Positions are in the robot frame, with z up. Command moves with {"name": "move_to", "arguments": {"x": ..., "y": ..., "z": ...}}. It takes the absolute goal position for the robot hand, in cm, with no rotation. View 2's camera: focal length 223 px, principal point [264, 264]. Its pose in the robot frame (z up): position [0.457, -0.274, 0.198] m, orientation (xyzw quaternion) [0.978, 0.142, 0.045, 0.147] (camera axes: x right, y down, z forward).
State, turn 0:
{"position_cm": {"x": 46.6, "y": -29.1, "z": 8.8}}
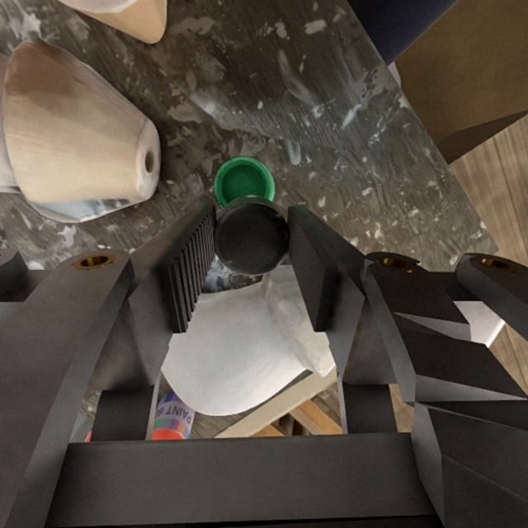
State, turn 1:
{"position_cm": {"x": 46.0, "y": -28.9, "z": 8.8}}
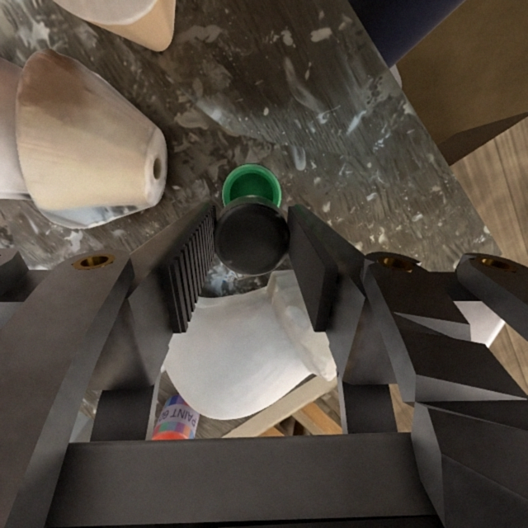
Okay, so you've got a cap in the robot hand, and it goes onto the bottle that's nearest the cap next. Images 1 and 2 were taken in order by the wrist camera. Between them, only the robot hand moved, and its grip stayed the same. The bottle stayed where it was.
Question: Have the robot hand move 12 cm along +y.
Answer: {"name": "move_to", "arguments": {"x": 46.0, "y": -16.9, "z": 8.8}}

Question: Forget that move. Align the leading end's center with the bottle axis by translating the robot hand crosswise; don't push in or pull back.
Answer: {"name": "move_to", "arguments": {"x": 45.5, "y": -27.3, "z": 8.8}}

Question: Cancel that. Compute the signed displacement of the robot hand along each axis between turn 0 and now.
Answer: {"x": -0.6, "y": 0.2, "z": 0.0}
